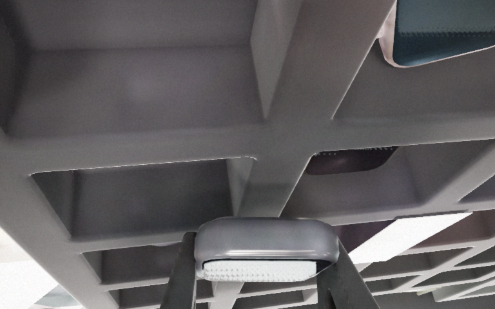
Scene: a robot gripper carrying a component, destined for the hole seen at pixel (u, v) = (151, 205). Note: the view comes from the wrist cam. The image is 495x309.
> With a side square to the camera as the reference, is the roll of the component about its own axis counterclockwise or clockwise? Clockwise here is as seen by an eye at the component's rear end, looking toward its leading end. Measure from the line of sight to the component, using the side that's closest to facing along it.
clockwise
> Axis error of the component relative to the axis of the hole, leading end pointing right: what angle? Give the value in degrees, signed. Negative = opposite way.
8
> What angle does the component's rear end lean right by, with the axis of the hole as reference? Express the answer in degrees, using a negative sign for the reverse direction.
-8
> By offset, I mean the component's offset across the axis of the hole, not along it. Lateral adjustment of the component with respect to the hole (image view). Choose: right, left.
Left
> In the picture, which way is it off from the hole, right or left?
right
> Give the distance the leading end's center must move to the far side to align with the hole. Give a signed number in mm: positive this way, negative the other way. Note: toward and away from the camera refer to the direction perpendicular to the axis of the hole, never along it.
14
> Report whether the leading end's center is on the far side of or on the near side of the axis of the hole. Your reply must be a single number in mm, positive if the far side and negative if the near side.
-14
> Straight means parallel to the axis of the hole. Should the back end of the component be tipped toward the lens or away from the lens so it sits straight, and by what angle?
Toward the lens, 4°
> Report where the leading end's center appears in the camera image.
(260, 232)
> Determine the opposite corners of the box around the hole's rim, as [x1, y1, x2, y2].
[24, 157, 257, 241]
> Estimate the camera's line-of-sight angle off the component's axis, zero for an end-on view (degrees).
77
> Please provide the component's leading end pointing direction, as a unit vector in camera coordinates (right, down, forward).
[-0.01, -0.93, 0.38]
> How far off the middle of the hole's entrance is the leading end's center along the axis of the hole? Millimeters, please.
17 mm
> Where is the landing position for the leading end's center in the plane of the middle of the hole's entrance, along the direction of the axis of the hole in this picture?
(251, 176)
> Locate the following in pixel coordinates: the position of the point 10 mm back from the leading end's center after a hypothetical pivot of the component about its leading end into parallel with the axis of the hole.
(266, 266)
